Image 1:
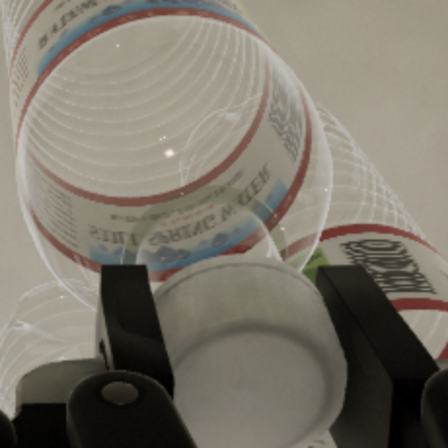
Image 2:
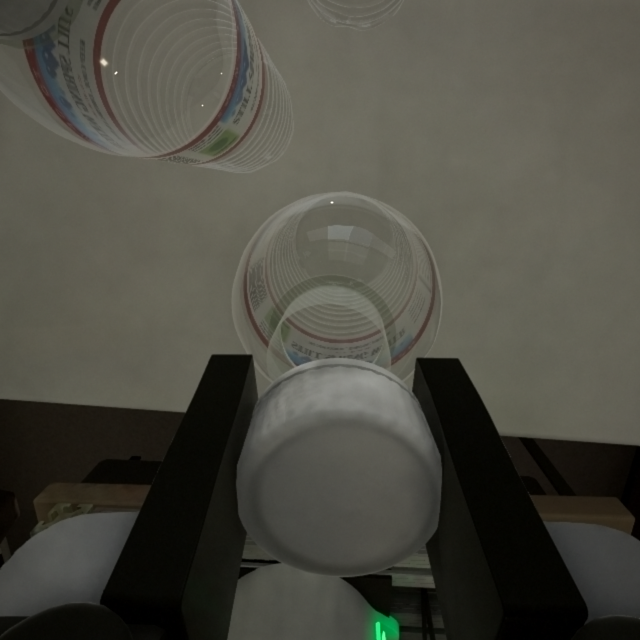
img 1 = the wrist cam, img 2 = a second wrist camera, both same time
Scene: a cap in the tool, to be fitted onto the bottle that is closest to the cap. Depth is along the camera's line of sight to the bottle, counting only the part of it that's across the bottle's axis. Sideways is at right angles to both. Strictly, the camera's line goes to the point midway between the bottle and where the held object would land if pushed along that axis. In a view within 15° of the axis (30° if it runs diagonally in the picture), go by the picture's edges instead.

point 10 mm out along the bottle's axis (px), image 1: (217, 294)
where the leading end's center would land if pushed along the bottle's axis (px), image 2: (341, 363)
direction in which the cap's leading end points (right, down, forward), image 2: [0.02, -0.31, 0.95]
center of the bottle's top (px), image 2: (331, 339)
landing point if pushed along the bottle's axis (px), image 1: (194, 235)
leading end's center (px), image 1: (231, 333)
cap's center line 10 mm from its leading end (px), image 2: (338, 478)
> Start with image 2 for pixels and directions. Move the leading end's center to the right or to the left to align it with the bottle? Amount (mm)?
3 mm left
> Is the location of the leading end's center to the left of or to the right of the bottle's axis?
right
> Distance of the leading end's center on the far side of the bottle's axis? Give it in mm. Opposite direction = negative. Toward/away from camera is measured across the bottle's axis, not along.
6
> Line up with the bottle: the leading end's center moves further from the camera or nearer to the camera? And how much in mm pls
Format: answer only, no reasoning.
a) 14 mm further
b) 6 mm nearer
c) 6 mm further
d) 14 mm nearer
b
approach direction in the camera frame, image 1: [-0.06, -0.44, 0.89]
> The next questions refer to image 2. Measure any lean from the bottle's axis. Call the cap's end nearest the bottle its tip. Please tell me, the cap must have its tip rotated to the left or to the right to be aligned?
To the right.
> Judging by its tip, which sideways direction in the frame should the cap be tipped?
Right
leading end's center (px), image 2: (337, 435)
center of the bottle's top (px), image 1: (205, 263)
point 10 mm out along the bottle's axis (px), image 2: (329, 356)
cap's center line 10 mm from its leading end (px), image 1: (243, 374)
